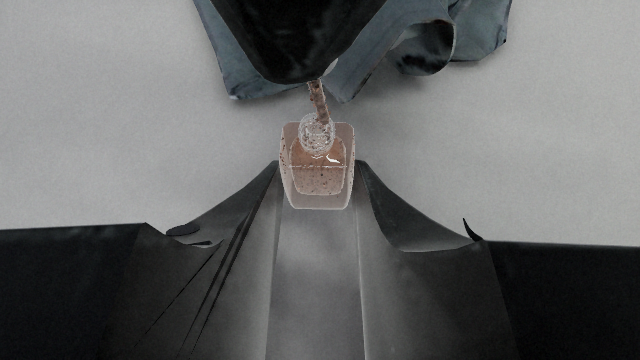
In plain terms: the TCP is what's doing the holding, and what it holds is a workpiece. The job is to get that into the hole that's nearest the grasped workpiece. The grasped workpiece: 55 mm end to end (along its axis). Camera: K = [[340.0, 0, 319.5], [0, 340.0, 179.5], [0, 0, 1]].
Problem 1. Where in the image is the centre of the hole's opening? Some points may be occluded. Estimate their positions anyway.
(316, 125)
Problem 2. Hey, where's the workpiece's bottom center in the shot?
(323, 121)
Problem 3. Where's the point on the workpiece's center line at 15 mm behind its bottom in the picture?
(314, 87)
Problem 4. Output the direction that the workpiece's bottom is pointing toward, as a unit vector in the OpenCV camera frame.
[0.17, 0.45, 0.88]
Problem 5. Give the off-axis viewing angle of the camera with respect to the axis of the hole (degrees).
36°
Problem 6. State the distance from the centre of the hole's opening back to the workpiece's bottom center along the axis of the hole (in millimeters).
3 mm
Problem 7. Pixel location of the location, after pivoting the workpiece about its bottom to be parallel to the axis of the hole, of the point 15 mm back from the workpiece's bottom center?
(324, 87)
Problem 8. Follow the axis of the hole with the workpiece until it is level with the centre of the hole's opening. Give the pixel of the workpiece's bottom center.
(323, 126)
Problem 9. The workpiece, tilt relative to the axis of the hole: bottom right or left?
right
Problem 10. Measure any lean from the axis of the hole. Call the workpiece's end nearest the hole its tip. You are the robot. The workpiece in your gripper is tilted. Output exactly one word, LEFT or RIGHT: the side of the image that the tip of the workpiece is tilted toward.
RIGHT
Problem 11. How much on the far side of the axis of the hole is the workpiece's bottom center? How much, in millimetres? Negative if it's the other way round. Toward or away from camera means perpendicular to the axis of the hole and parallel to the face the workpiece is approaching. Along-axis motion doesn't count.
-1
